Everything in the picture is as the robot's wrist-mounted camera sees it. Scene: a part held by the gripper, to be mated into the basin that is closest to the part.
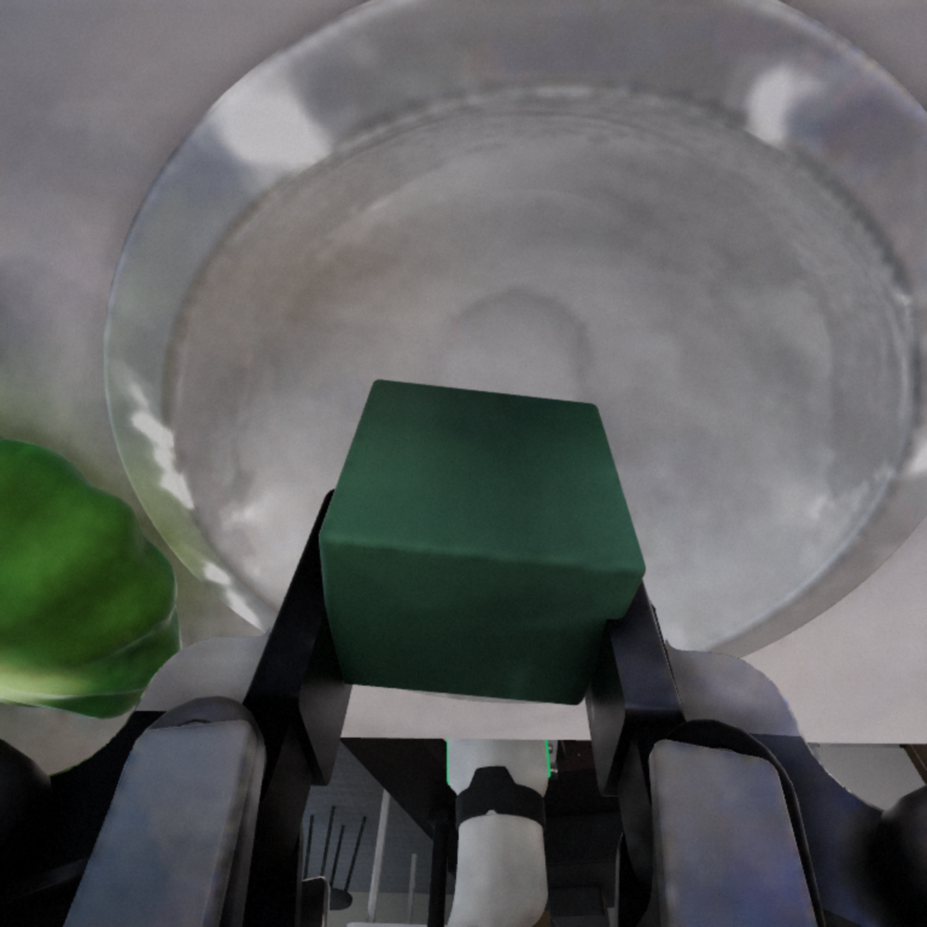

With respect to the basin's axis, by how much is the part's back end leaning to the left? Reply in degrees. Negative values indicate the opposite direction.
0

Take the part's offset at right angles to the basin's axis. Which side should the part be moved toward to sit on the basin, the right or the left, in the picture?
right

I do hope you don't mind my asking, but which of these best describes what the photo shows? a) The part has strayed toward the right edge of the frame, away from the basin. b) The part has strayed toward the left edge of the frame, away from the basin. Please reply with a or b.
b

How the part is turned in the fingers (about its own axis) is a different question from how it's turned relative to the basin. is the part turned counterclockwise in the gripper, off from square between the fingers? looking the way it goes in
no

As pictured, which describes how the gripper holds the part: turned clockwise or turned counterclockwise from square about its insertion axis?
It's held turned clockwise from square.

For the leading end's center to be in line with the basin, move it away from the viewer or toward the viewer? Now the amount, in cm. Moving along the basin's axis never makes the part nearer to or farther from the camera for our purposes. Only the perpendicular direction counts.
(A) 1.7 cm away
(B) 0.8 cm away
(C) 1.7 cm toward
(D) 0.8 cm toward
A

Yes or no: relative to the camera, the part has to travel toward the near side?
No

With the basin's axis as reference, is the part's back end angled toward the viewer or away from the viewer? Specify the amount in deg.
0°
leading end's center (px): [475, 463]
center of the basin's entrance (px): [523, 508]
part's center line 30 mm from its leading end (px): [470, 598]
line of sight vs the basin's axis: 43°
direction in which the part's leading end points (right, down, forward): [0.04, -0.62, 0.79]
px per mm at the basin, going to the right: 4.8
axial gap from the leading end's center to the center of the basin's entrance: 0.6 cm
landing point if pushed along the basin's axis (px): [475, 443]
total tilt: 0°
